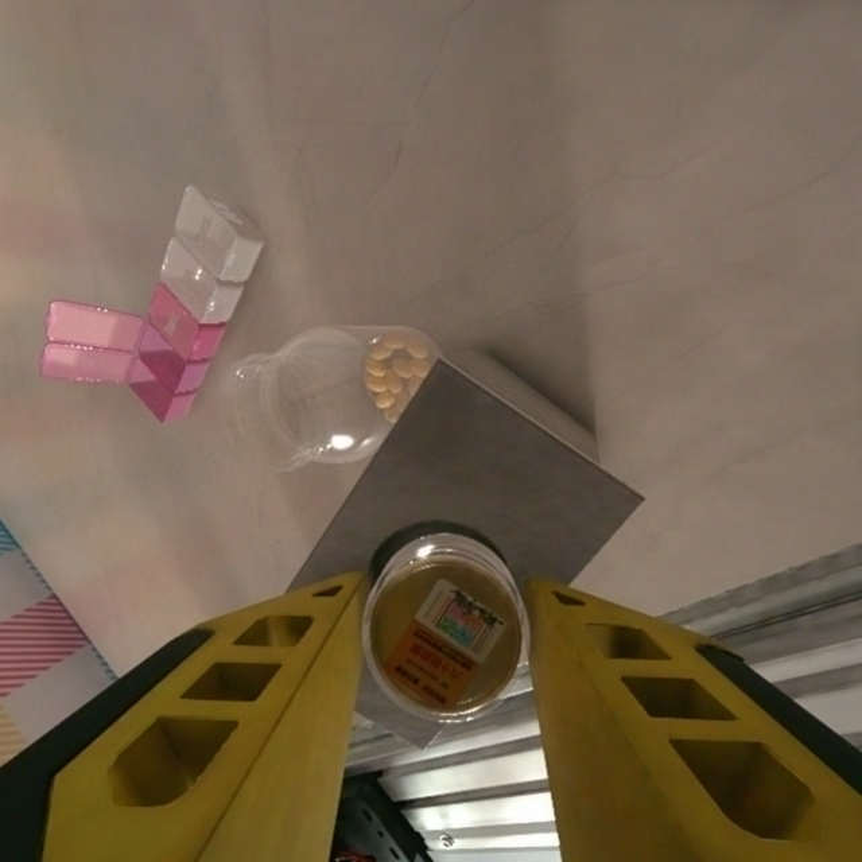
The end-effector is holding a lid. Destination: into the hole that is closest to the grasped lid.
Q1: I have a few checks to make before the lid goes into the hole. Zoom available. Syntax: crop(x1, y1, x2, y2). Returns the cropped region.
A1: crop(290, 390, 600, 700)
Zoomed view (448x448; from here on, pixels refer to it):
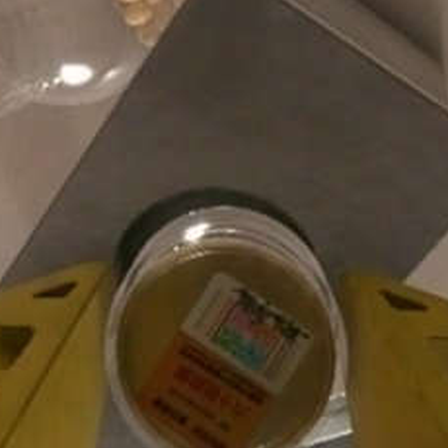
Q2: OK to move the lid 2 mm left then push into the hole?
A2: No. Tilt the lid's rear end 16 degrees away from the camera, pivoting on its leading end. Then make that move, and guide it straight in.
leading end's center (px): (226, 312)
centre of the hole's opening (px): (214, 285)
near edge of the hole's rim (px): (217, 187)
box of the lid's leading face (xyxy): [124, 207, 331, 420]
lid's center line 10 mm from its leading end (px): (224, 338)
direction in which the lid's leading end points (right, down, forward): [0.07, 0.06, 1.00]
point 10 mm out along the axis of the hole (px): (213, 321)
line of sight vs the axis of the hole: 37 degrees
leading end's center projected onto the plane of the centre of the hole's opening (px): (226, 286)
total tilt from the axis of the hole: 16 degrees
